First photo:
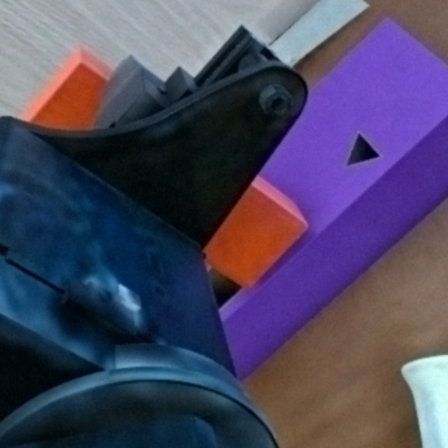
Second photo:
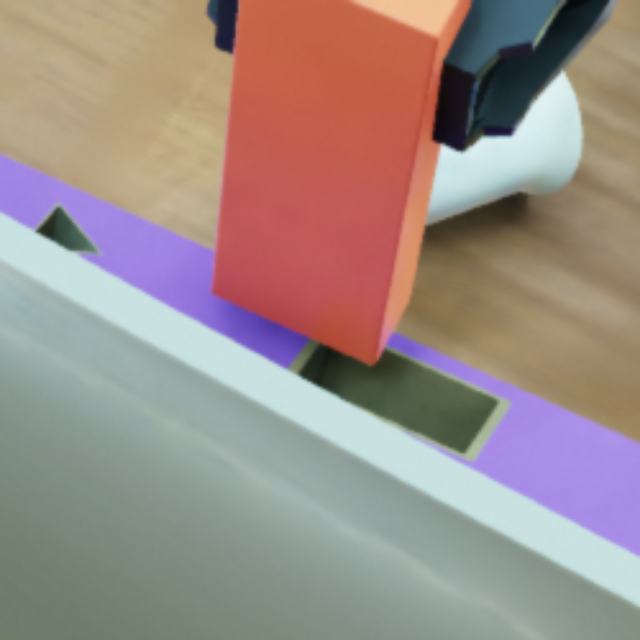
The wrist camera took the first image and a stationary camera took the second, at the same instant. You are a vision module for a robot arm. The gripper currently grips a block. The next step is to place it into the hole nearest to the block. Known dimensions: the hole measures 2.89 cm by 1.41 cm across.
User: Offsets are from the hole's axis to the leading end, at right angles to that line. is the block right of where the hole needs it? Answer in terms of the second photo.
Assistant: no
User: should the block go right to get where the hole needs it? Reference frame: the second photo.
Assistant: yes
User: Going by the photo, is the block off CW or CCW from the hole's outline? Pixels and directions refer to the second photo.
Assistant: It's off 2.3° CCW.
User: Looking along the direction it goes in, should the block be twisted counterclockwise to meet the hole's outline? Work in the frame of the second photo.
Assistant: No.
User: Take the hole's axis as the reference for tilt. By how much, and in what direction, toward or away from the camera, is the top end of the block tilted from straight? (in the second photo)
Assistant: 17.7° toward the camera
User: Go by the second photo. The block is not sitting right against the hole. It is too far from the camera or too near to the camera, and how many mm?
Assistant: Too far from the camera, by 11 mm.
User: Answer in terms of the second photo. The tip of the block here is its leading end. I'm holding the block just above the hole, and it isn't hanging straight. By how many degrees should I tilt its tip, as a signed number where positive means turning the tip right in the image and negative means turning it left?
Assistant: -2.0°
